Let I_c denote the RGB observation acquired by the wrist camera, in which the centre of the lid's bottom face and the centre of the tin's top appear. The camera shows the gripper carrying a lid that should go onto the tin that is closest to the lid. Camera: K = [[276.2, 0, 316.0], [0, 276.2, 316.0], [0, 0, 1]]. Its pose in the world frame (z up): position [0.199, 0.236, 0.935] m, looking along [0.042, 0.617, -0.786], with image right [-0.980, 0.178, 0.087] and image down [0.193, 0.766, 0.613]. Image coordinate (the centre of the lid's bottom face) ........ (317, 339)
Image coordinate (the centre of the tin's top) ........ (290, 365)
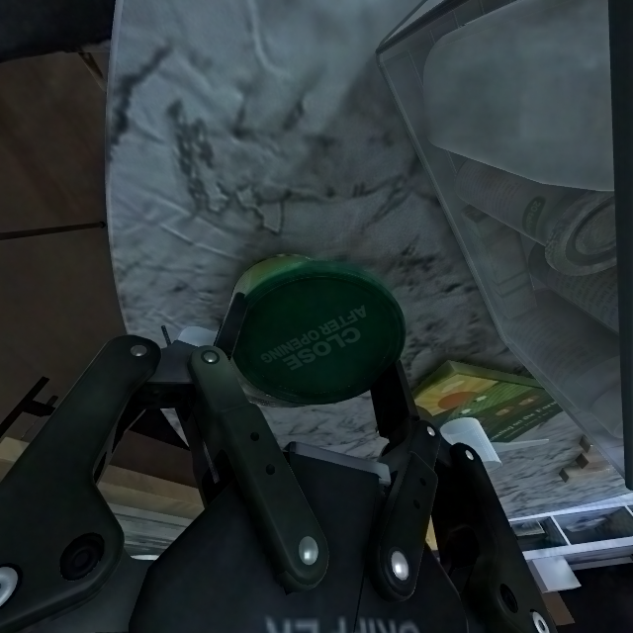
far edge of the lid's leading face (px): (318, 396)
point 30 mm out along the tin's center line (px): (290, 410)
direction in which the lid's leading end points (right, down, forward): [-0.04, -0.57, 0.82]
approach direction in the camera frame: [-0.09, -0.61, 0.79]
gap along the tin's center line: 6.4 mm
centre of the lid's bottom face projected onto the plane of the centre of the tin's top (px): (316, 331)

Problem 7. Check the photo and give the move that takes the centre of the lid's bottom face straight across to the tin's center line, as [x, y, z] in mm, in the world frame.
[19.9, 22.3, 0.0]

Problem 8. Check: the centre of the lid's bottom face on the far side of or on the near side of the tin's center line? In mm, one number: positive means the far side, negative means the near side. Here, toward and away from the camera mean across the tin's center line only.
-25.2

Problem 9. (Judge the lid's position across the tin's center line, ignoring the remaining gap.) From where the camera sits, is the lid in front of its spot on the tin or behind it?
in front

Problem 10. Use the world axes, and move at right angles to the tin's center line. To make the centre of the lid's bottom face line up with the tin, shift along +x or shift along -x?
+x

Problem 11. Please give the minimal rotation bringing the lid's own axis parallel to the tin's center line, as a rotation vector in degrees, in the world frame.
[-4, -2, 0]

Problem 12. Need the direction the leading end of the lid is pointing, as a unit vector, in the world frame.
[-0.04, 0.07, -1.00]

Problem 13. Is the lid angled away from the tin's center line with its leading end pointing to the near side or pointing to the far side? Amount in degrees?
far side, 3.5 degrees

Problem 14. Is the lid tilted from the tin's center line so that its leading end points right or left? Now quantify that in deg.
right, 2.8 degrees
